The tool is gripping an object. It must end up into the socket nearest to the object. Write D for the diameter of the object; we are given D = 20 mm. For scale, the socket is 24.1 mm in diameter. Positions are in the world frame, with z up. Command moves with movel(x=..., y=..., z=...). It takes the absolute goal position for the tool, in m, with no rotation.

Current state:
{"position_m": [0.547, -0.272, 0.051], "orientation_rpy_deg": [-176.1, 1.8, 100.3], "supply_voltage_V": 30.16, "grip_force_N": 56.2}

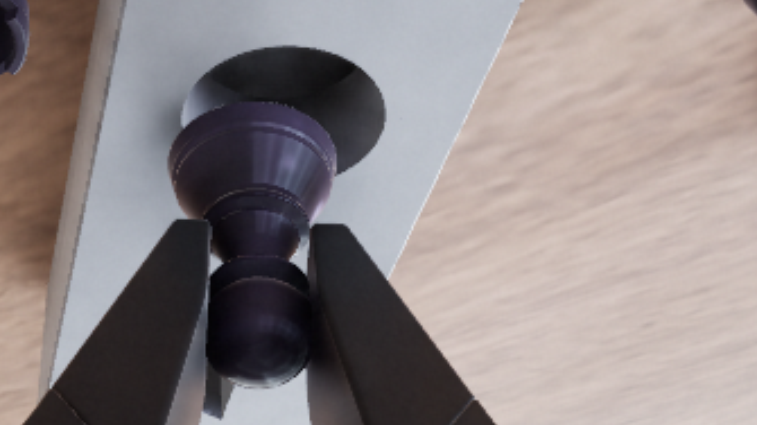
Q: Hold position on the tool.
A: movel(x=0.547, y=-0.272, z=0.051)
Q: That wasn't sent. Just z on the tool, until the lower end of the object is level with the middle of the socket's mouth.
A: movel(x=0.547, y=-0.272, z=0.047)
